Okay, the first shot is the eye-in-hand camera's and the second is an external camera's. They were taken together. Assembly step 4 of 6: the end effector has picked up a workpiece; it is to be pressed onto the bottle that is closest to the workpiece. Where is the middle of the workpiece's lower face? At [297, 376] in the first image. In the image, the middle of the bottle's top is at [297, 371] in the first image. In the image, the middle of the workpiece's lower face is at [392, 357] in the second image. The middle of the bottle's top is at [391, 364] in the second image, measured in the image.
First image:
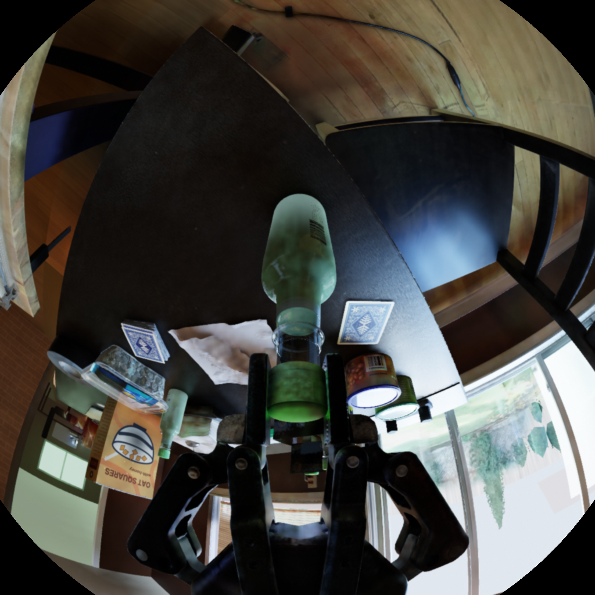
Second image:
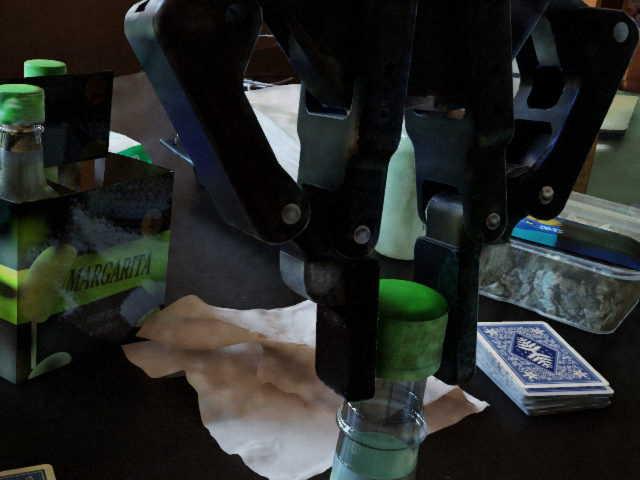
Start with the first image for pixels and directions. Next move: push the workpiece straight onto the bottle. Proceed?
Yes. It's lined up and straight, so guide it straight on.

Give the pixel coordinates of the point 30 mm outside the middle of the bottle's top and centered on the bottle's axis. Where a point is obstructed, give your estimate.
[296, 436]

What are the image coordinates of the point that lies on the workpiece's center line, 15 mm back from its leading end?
[297, 407]

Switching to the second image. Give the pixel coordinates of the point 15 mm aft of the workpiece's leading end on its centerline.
[400, 307]

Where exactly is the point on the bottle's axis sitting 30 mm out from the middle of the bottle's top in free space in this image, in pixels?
[407, 263]

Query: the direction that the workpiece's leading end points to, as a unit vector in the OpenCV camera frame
[-0.10, 0.93, 0.36]

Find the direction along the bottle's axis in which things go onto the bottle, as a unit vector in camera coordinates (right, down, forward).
[-0.11, 0.93, 0.36]

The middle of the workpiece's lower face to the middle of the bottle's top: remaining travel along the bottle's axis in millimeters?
2 mm

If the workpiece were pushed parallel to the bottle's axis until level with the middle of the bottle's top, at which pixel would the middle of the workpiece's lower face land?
[391, 364]

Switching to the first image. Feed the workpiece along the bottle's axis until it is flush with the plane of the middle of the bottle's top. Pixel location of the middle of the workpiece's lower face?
[297, 371]
